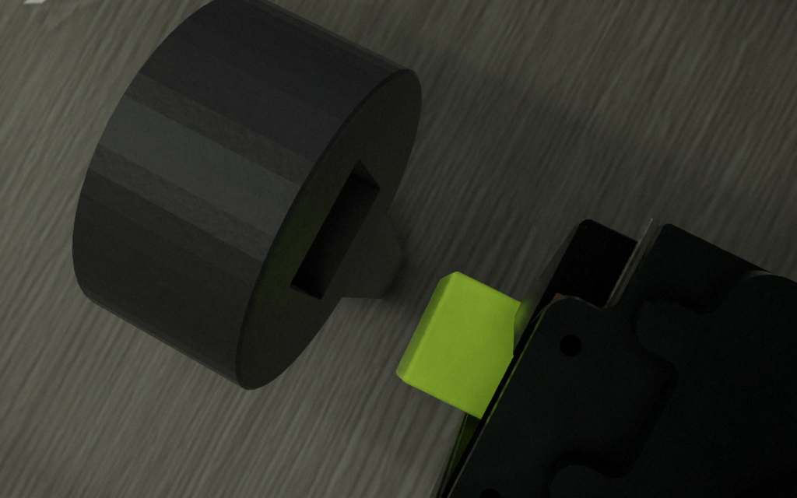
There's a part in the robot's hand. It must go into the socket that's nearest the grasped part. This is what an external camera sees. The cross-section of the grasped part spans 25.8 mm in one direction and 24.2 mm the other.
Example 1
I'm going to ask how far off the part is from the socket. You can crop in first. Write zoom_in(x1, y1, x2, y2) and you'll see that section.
zoom_in(210, 100, 600, 490)
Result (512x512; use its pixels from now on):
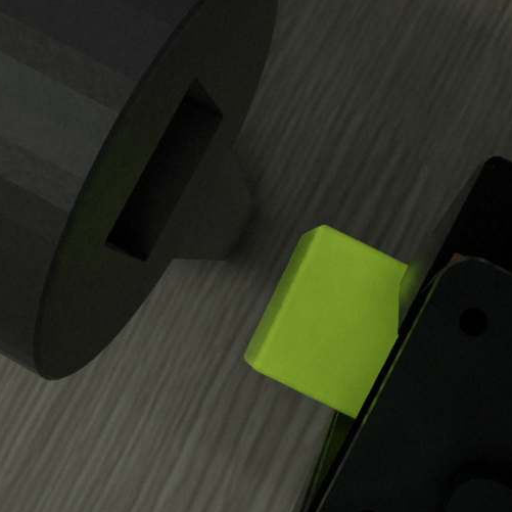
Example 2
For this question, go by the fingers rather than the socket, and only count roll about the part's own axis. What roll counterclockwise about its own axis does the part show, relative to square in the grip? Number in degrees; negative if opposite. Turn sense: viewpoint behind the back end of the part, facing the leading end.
-12
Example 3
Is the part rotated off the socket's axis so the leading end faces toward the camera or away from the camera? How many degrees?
11° toward
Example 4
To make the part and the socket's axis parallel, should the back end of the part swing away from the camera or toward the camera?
toward
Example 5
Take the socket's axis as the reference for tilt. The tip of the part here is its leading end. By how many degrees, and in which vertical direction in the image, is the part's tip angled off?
2° down
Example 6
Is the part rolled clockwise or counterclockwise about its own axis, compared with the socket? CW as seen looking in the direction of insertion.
clockwise
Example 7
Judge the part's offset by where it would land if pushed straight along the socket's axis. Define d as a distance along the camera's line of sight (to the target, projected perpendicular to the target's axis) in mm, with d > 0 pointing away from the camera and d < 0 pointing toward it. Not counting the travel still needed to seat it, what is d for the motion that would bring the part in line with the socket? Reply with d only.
-1.2
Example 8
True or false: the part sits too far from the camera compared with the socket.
True
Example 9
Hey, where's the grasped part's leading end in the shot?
x=279, y=294
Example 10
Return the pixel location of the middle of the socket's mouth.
x=168, y=175
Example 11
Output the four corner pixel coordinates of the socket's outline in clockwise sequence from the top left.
x=195, y=75, x=224, y=116, x=145, y=262, x=102, y=245
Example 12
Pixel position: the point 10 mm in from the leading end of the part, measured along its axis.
x=335, y=322
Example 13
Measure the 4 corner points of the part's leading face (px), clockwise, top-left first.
x=303, y=231, x=321, y=221, x=251, y=368, x=241, y=359
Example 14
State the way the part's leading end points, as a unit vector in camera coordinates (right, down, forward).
[-0.90, -0.44, -0.02]
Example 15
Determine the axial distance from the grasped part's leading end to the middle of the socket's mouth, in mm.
24.9
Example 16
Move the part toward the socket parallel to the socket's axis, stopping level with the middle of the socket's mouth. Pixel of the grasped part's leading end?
x=145, y=222
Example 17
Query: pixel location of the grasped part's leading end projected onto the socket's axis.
x=303, y=246
